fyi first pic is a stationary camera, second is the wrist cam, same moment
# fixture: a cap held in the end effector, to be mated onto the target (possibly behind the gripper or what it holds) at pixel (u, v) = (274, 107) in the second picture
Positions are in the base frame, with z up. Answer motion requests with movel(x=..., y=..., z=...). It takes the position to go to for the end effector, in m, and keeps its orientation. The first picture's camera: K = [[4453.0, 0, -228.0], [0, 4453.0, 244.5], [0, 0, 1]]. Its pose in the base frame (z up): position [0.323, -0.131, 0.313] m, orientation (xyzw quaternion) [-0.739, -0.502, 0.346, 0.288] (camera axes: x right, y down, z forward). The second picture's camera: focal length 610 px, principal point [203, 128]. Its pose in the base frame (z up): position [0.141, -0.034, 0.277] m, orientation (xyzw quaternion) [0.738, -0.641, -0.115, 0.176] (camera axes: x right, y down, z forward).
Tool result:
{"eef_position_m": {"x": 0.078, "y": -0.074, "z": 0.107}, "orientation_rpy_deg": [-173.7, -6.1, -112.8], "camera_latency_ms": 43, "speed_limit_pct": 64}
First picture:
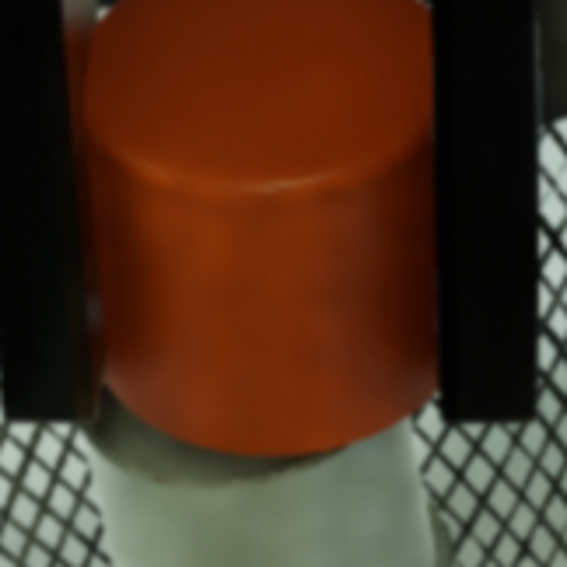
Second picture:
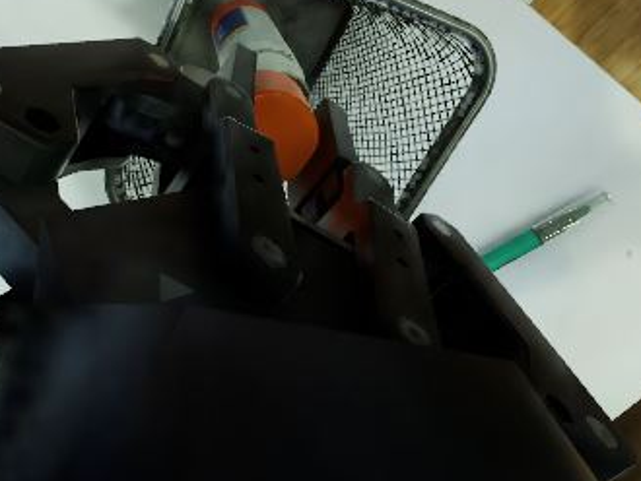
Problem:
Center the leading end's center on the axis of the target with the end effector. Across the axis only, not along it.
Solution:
movel(x=0.079, y=-0.078, z=0.107)
